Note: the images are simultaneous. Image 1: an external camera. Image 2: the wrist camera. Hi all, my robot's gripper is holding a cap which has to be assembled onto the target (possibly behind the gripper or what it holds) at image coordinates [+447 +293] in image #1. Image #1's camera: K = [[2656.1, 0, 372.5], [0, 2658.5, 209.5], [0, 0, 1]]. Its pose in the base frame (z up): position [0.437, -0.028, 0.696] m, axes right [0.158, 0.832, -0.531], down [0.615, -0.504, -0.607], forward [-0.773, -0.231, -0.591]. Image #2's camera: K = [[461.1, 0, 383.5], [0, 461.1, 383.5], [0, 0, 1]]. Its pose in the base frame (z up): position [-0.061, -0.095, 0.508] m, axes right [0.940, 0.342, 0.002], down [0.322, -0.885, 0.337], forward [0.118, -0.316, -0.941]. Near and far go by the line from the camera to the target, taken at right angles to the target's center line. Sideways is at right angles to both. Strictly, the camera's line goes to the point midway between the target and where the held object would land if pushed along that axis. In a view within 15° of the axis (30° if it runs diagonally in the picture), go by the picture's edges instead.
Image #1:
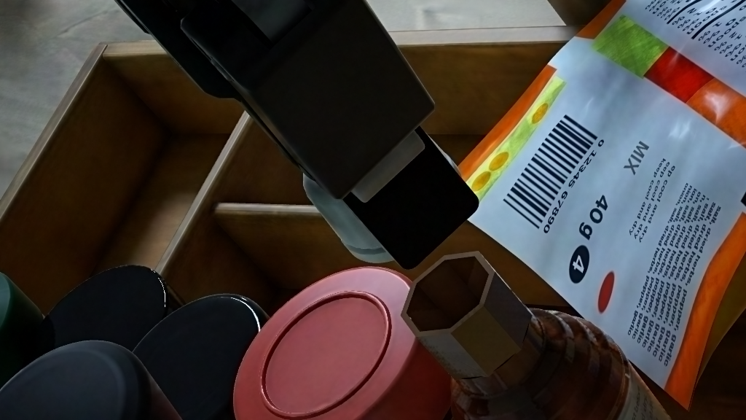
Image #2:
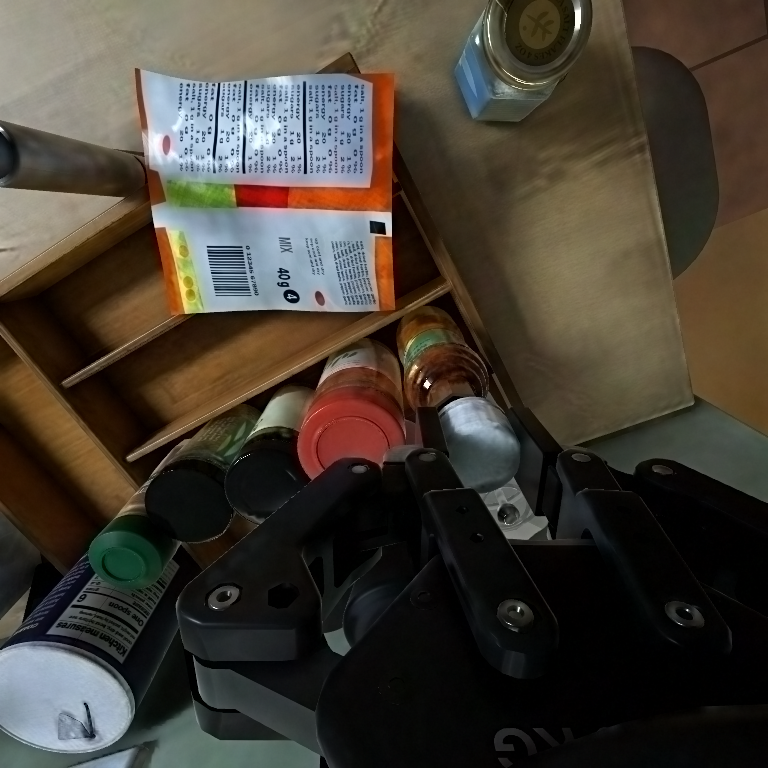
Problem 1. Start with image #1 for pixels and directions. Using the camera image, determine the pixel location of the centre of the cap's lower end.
(403, 209)
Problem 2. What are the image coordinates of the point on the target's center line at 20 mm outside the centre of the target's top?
(399, 239)
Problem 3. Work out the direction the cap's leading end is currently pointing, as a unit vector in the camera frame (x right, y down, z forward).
[0.52, 0.62, 0.59]
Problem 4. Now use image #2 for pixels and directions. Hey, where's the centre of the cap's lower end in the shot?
(470, 433)
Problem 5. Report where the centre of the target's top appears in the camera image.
(459, 418)
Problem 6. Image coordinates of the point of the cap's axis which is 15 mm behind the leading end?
(477, 452)
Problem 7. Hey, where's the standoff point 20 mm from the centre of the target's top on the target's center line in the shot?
(467, 439)
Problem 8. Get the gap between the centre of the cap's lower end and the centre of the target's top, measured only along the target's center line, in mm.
25 mm
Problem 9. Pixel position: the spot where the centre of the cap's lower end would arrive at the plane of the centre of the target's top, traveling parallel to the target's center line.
(459, 407)
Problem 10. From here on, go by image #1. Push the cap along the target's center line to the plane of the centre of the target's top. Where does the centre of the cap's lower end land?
(463, 278)
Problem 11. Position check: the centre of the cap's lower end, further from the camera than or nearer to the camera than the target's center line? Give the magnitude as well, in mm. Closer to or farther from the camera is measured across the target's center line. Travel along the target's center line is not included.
0 mm
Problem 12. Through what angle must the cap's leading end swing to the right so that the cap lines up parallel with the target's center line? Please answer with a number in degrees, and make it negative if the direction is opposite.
1
